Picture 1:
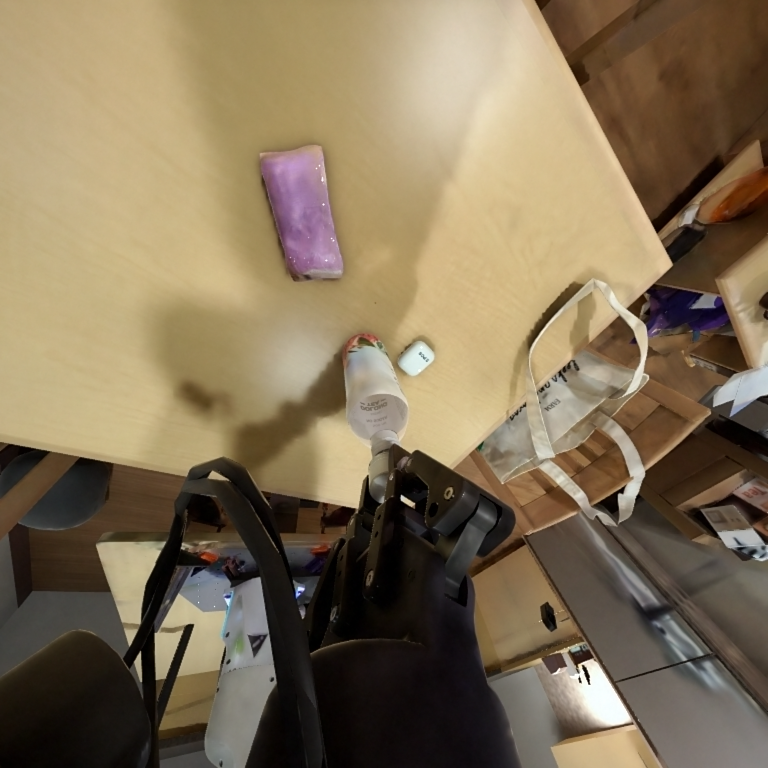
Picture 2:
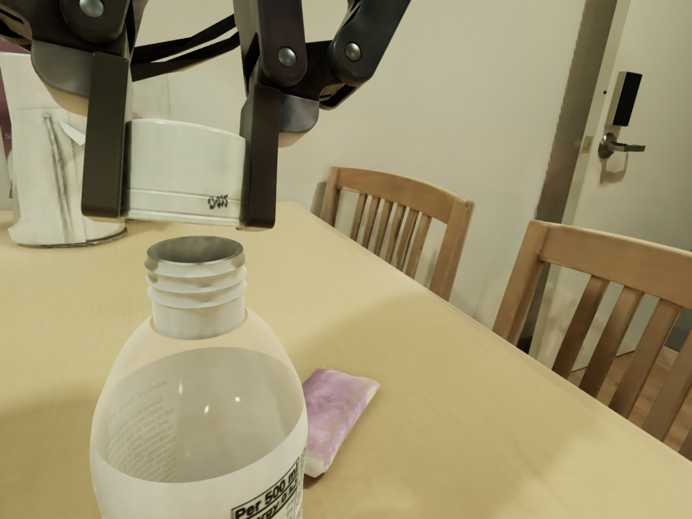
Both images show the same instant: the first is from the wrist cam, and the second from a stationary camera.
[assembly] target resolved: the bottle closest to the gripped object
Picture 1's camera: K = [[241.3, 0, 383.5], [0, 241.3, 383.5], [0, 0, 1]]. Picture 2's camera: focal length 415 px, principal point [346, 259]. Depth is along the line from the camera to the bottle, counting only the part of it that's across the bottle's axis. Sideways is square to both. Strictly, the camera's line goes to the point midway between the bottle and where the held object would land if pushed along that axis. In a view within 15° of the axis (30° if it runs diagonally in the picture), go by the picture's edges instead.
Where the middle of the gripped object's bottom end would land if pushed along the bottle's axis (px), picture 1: [386, 460]

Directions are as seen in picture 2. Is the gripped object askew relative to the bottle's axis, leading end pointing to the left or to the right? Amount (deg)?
6.7 deg left

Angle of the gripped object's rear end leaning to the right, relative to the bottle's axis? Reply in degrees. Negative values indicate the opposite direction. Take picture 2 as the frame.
6.7
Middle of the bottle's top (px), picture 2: [196, 249]
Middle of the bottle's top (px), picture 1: [388, 458]
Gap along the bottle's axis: 8 mm
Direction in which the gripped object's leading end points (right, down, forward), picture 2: [-0.09, 0.99, 0.08]
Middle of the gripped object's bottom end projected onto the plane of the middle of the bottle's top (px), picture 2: [186, 249]
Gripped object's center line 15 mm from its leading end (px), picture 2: [187, 165]
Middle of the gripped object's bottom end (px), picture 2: [184, 222]
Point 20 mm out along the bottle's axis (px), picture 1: [393, 479]
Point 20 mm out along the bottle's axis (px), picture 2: [192, 176]

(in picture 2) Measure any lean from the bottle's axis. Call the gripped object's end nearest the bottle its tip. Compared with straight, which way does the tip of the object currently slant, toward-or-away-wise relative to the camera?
Toward the camera
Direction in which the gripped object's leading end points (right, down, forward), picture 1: [-0.06, -0.34, 0.94]
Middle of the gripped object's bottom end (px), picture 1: [387, 467]
